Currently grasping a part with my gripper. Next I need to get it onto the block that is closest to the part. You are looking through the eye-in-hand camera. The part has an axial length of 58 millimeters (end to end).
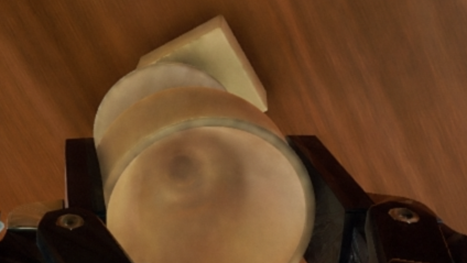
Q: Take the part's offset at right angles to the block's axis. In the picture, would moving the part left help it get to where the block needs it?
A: No
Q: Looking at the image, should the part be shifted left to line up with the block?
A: No
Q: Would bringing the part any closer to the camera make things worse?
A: No
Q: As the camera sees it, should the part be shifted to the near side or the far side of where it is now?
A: the near side
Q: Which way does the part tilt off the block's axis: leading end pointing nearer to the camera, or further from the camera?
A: Further
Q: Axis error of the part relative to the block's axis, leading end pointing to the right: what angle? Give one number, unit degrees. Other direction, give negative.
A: -13
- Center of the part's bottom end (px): (165, 130)
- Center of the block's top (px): (199, 91)
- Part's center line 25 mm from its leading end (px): (180, 163)
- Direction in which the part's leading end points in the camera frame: [-0.03, -0.31, 0.95]
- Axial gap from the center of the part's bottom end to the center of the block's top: 10 mm
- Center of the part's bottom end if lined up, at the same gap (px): (198, 104)
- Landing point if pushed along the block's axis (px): (168, 116)
